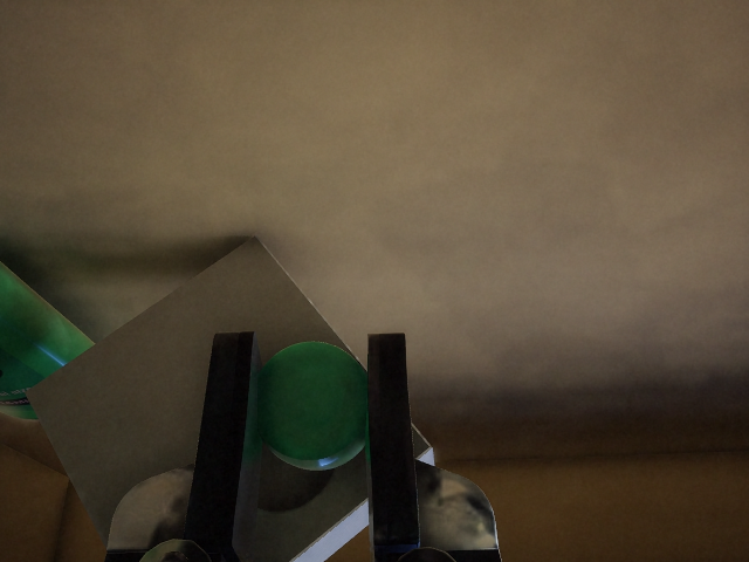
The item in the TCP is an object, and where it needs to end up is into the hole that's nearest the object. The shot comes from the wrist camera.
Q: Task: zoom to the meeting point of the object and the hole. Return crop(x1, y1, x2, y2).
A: crop(160, 220, 500, 560)
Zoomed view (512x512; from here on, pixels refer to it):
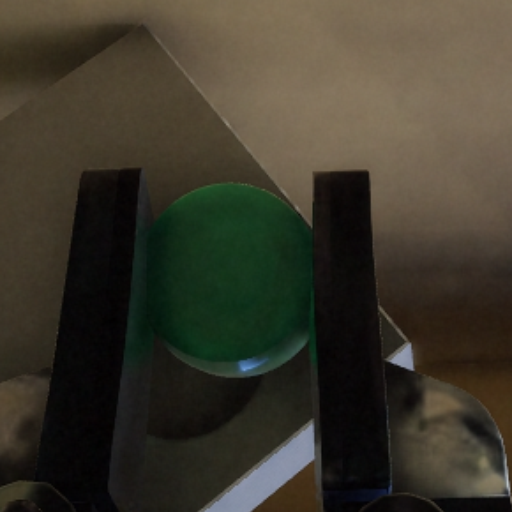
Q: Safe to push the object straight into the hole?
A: Not yet. Swing the object's back end 5° to the left and 7° toward the top of the picture, pivoting on its leading end. Shift the object 0.97 cm to the left and 0.53 cm toward the bottom of the picture. Then guide it straight in.
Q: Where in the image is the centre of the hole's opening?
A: (183, 351)
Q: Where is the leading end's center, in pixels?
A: (238, 289)
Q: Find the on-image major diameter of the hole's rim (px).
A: 175
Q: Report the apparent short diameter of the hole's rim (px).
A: 159
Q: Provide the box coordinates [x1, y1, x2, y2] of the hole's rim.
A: [101, 270, 266, 439]
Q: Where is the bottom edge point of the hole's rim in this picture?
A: (178, 440)
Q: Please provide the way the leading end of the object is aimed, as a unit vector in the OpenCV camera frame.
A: [0.02, 0.35, 0.94]
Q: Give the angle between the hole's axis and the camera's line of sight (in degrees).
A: 19
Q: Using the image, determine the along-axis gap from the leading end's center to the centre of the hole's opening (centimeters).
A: 1.16
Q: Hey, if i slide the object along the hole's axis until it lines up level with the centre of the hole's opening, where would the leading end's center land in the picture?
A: (252, 313)
